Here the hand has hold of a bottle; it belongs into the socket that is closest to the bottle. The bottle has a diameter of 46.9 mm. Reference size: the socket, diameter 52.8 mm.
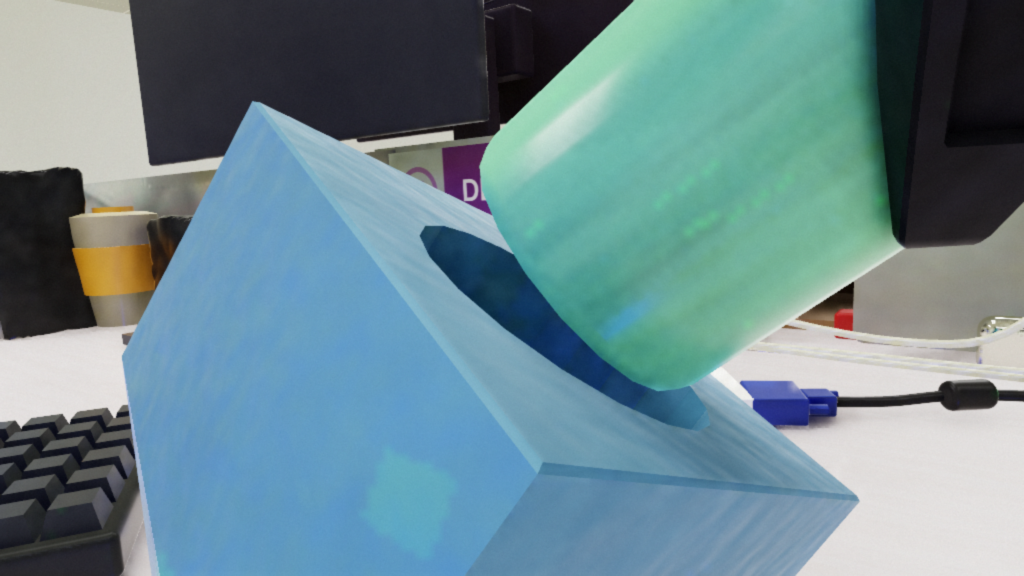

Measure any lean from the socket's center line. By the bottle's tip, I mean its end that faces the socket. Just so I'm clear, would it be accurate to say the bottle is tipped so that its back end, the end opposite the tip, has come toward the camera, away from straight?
Yes
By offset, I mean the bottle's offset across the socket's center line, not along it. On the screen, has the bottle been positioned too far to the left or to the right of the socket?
It has been positioned too far to the left.
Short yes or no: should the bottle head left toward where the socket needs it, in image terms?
No
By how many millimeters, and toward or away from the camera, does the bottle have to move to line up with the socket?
1.2 mm away from the camera.
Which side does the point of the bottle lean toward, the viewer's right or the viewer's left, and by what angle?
The viewer's left, 17°
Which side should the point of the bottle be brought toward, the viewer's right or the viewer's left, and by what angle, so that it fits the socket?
The viewer's right, 17°
